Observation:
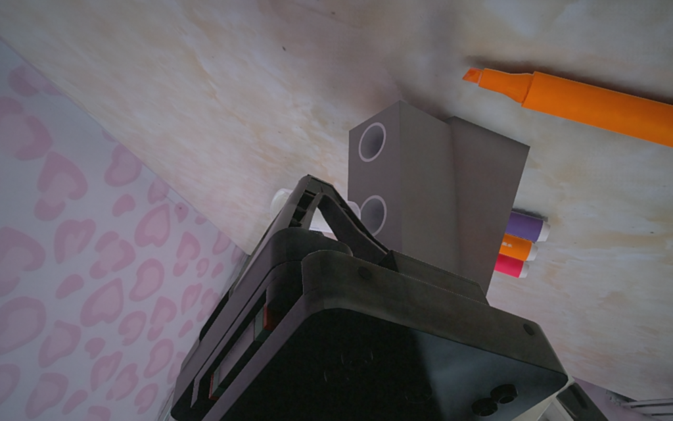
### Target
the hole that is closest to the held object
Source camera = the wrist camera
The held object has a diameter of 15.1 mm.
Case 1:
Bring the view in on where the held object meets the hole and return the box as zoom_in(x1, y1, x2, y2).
zoom_in(250, 150, 410, 310)
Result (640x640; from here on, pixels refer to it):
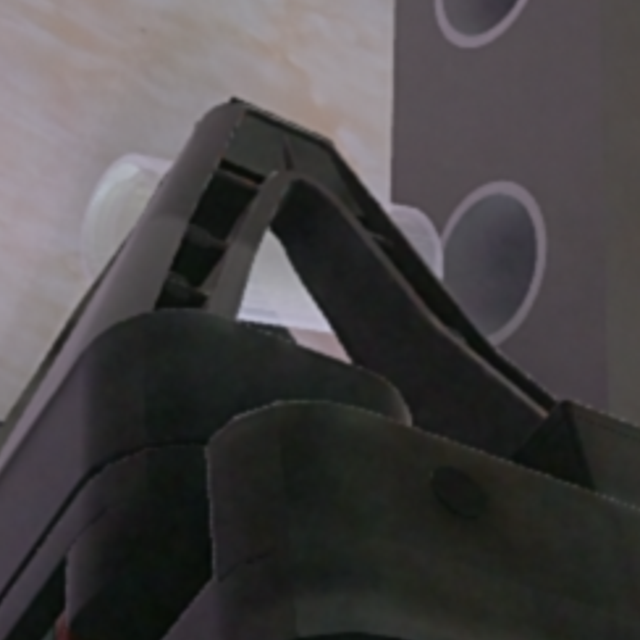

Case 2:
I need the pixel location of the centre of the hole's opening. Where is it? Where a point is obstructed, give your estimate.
[486, 265]

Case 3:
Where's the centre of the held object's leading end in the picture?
[398, 274]

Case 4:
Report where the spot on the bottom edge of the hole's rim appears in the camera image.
[466, 337]

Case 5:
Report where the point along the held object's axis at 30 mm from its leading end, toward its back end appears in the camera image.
[173, 237]

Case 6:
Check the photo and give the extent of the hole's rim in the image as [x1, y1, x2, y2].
[438, 193, 537, 338]

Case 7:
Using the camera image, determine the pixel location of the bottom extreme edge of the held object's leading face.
[384, 340]

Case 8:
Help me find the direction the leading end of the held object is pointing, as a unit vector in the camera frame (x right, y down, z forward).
[0.78, 0.13, 0.62]

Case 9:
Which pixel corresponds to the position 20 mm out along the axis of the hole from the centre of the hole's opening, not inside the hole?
[351, 227]

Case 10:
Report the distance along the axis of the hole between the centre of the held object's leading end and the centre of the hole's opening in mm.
13.8 mm

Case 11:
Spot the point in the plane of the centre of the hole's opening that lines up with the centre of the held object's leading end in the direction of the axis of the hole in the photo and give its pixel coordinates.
[490, 298]

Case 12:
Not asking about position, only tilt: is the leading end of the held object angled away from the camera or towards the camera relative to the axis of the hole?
away

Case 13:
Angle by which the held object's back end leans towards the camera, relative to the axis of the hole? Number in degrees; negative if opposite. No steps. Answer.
4

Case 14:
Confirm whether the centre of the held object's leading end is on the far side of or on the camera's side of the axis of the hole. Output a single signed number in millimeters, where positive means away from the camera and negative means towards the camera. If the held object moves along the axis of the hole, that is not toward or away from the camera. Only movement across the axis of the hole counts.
-2.4

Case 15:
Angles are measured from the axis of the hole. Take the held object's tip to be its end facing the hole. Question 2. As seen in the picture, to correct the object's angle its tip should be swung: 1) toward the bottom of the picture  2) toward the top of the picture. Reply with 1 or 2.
1

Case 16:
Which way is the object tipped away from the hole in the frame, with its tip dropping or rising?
rising

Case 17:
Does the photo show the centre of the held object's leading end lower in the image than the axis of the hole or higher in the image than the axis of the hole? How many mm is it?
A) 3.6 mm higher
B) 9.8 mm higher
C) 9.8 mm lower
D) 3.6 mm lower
D

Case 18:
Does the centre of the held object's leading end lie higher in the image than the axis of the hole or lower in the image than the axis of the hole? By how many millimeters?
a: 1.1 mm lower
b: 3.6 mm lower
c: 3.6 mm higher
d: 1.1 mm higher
b

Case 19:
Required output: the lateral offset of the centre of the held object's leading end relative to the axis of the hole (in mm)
4.3 mm
